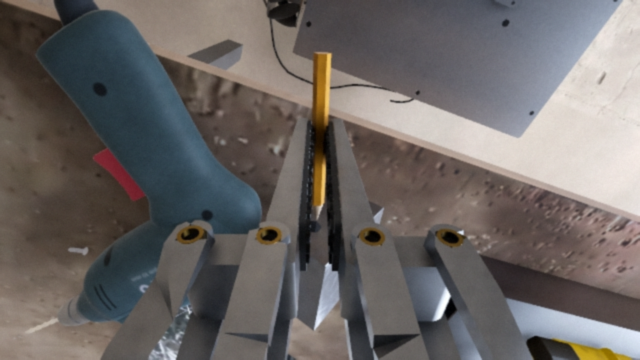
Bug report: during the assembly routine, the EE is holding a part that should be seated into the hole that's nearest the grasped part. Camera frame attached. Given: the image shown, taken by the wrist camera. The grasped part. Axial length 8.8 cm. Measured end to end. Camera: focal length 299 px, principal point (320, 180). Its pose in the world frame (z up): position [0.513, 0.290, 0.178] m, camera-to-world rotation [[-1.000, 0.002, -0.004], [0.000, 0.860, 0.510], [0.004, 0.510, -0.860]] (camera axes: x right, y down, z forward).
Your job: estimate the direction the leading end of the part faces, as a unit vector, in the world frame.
[0.03, 1.00, 0.03]

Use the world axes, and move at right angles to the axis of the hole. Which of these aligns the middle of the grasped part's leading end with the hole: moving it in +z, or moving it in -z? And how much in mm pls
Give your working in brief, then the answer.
Move right ≈ -2.3 mm, along [-0.99, 0.12, 0.08]
Move away from the camera ≈ -2.6 mm, along [-0.08, 0.01, -1.00]
z: -2.3 × 0.08 + -2.6 × -1.0 = 2.4 mm
Answer: +z, 2.4 mm

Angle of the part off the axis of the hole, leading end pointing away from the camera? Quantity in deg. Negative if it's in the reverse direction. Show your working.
If it were straight, the part would be seen about 52° from end-on
It's seen about 53° from end-on
Its back end leans 53 - 52 = 1° away from the camera, so its leading end points toward the camera
Answer: -1

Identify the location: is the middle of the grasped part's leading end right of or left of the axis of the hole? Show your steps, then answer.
Leading end at (316, 220), hole at (311, 226)
Gap along the axis ≈ 2.8 mm
Pushed straight in, it lands at (316, 224)
Its miss has a component of 4.1 px right
Scale that way ≈ 1.76 px/mm
Offset = 4.1 / 1.76 = 2.3 mm
Answer: right

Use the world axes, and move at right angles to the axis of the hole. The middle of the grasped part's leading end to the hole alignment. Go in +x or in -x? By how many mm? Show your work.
Move right ≈ -2.3 mm, along [-0.99, 0.12, 0.08]
Move away from the camera ≈ -2.6 mm, along [-0.08, 0.01, -1.00]
x: -2.3 × -0.99 + -2.6 × -0.08 = 2.5 mm
Answer: +x, 2.5 mm

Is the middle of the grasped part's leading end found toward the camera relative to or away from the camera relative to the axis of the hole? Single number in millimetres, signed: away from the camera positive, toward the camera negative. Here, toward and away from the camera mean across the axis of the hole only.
2.6

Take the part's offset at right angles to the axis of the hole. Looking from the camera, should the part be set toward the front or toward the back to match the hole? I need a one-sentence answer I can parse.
It should be set toward the front.

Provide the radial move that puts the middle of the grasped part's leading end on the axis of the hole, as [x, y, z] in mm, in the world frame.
[2.5, -0.3, 2.5]

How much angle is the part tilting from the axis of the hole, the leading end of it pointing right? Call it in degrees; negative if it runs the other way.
5

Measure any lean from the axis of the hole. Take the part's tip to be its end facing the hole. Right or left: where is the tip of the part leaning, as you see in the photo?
right

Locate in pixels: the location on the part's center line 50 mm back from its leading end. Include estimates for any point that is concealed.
(319, 137)

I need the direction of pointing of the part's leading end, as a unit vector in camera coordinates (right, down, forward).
[-0.03, 0.87, 0.48]

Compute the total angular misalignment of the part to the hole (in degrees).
5°
